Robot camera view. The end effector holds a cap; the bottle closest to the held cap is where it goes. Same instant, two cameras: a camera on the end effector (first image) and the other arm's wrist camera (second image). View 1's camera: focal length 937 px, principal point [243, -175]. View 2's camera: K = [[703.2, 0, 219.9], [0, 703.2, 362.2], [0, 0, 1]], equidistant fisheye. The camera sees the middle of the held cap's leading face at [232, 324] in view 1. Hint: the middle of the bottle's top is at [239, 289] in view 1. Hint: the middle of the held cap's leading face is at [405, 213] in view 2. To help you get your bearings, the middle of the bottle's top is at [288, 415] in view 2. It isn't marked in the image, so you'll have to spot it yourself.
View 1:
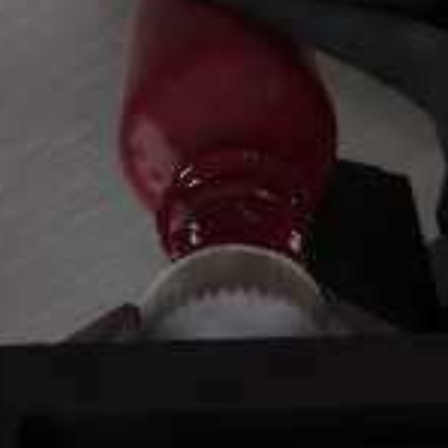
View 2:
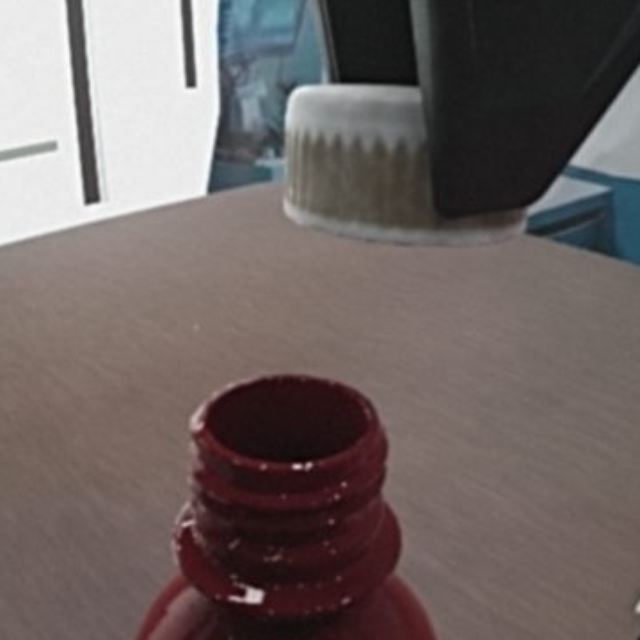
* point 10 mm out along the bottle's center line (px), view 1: [242, 329]
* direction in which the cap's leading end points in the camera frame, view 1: [-0.04, -0.23, 0.97]
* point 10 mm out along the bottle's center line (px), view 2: [287, 346]
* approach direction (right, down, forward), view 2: [0.05, 0.89, 0.45]
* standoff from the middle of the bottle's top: 25 mm
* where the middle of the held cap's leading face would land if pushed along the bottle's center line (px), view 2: [395, 393]
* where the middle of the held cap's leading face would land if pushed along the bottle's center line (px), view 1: [226, 219]
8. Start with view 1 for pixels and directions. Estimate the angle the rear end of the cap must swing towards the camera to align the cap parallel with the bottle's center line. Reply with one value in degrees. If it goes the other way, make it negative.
-2
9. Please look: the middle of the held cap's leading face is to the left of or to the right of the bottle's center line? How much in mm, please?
2 mm left
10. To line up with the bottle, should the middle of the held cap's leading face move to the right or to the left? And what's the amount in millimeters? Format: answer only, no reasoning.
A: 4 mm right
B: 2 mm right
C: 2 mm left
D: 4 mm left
B
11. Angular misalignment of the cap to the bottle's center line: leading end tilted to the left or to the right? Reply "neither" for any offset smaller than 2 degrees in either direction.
neither
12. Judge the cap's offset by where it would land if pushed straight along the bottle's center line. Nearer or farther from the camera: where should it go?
farther
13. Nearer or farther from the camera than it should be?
nearer
